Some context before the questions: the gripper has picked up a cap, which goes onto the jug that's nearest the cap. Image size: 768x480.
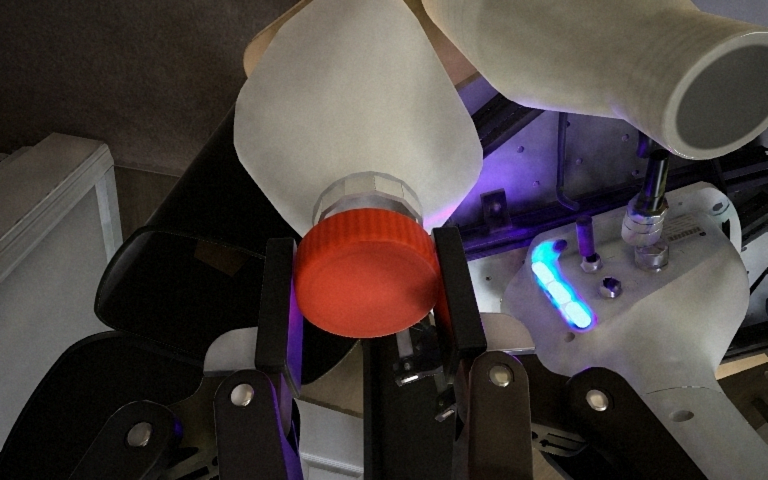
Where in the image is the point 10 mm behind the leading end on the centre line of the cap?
x=367, y=286

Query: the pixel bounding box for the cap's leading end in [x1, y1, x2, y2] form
[295, 205, 434, 306]

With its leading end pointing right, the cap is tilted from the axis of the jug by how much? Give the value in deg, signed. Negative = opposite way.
-0.6

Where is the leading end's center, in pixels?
x=366, y=261

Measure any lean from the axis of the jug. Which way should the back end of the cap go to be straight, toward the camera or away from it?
Toward the camera, by 5.3°.

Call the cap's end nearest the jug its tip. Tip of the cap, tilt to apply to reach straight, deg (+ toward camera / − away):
-5.3°

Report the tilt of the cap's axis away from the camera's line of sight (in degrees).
44.0 degrees

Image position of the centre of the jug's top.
x=370, y=239

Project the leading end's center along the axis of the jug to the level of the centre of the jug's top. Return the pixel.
x=364, y=239

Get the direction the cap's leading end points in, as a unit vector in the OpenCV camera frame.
[-0.08, -0.66, 0.75]

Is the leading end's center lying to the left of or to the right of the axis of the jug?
left

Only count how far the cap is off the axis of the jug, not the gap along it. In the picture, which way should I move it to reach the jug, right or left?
right

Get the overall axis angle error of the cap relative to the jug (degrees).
5.3 degrees
